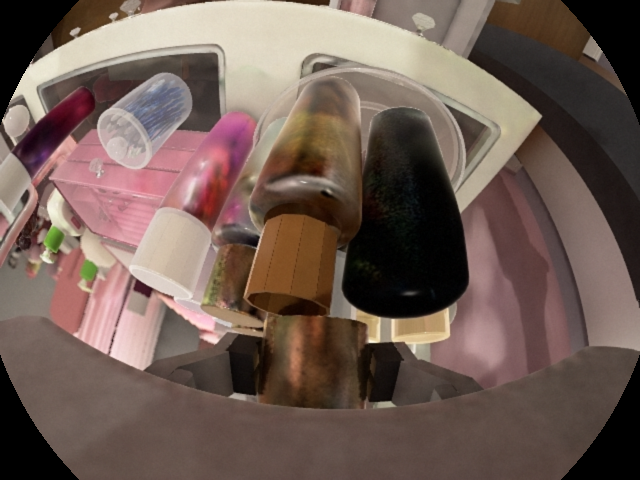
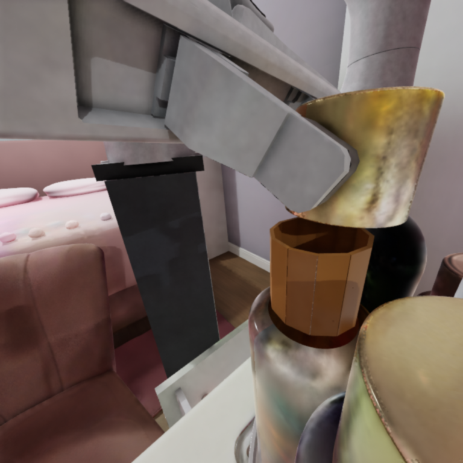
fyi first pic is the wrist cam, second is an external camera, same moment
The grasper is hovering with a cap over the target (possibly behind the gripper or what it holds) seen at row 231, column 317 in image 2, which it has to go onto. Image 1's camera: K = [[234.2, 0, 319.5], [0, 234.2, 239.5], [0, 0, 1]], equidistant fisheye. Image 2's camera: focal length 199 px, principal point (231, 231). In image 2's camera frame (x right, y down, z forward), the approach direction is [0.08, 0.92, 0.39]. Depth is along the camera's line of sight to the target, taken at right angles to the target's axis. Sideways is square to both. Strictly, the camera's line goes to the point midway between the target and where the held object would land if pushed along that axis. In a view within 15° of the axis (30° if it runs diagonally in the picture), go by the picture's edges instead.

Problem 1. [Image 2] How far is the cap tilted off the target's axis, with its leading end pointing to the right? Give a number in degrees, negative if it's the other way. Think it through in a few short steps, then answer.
Leading end at (339, 210)
30 mm back along its center line: (355, 120)
If it were straight, that would be at (350, 120)
The difference has a component of 5.3 px to the right
At about 3.6 px/mm, that's 5.3 / 3.6 = 1.5 mm
Its back end leans asin(1.5 / 30) = 3° that way, so its leading end points to the left
So: -3

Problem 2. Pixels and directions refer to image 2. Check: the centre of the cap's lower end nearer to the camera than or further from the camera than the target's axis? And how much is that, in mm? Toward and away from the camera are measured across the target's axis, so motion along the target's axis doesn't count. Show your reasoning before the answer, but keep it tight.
Image 2: leading end at (339, 210), target at (317, 231)
Image 1: leading end at (316, 326), target at (286, 307)
Let g be the gap along the axis, d the offset away from image 2's camera, and s the offset to the right in image 2
s ≈ 6.3 mm
In image 2 it looks 8.9 mm out along the axis: 0.92 g + 0.39 d - 0.02 s = 8.9
In image 1 it looks 12.5 mm across the axis (right is positive): 0.91 d + 0.41 s = 12.5
Solving: g = 5.2 mm, d = 10.9 mm
So: Further, 10.9 mm

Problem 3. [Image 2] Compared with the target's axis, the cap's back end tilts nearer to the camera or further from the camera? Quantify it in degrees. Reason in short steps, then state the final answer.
If it were straight, the cap would be seen about 73° from end-on
It's seen about 76° from end-on
Its back end leans 76 - 73 = 3° further from the camera, so its leading end points nearer to the camera
So: Further, 3°
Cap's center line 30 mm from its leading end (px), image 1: (312, 402)
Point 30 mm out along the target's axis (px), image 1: (274, 384)
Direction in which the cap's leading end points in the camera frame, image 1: [0.05, -0.86, 0.52]
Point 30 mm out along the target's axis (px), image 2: (326, 140)
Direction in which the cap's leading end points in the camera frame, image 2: [0.02, 0.93, 0.37]
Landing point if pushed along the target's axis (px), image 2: (337, 222)
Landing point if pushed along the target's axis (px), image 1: (318, 313)
